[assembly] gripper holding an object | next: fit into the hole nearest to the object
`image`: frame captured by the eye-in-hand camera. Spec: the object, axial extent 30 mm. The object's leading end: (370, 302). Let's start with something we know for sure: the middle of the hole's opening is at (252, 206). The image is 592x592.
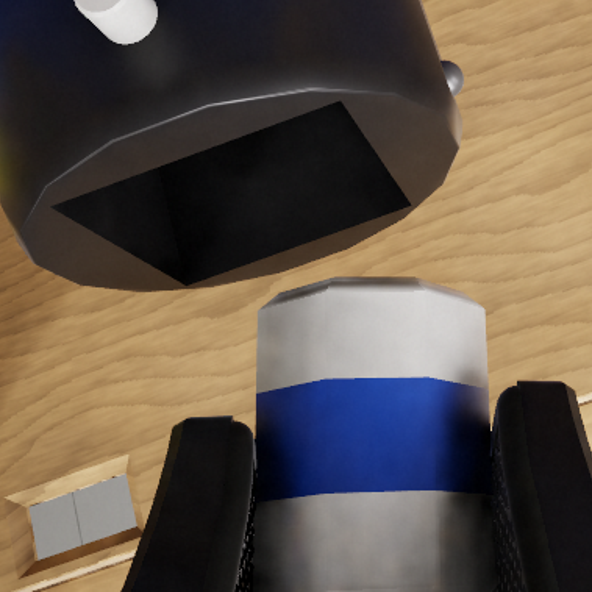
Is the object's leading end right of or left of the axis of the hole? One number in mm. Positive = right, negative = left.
+8.8
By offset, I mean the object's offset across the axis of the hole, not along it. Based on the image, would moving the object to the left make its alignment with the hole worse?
No
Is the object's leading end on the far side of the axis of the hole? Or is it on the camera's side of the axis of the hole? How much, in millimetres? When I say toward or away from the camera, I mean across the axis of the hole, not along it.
Far side, 2.0 mm
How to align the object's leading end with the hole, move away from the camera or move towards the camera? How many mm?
Towards, 2.0 mm
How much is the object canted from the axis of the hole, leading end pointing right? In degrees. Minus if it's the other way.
+14.9
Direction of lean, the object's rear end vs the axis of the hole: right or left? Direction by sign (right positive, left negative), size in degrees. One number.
-14.9
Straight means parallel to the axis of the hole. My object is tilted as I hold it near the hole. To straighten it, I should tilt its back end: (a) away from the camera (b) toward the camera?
b
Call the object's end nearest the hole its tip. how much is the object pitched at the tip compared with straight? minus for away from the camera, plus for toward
+1.6°
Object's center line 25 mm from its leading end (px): (374, 557)
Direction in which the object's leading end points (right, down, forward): [-0.04, -0.95, 0.30]
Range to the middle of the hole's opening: 11.2 cm
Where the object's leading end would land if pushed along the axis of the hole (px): (337, 191)
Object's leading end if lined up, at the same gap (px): (283, 320)
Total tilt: 15.0 degrees
